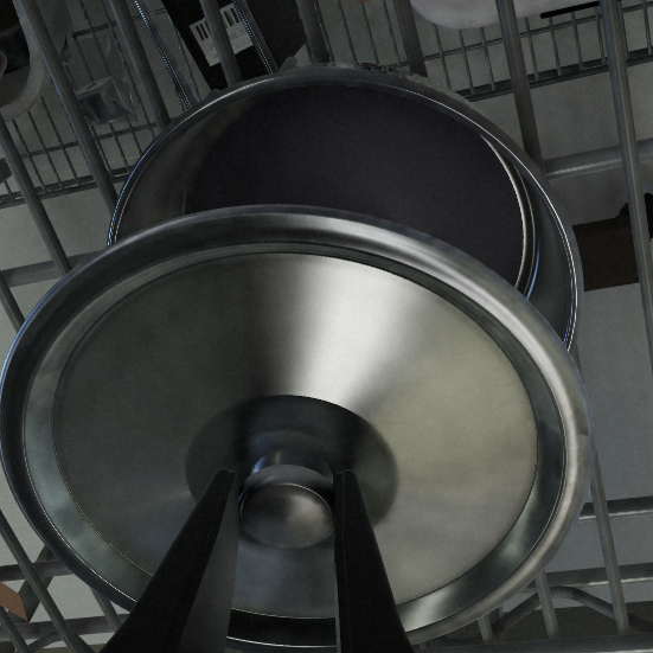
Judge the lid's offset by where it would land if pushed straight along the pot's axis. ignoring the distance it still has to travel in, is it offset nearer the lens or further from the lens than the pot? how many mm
further from the lens, 9 mm
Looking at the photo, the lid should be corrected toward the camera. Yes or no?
Yes
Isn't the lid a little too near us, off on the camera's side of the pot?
No
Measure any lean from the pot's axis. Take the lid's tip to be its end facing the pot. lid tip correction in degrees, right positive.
6
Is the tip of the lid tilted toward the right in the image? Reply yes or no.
no
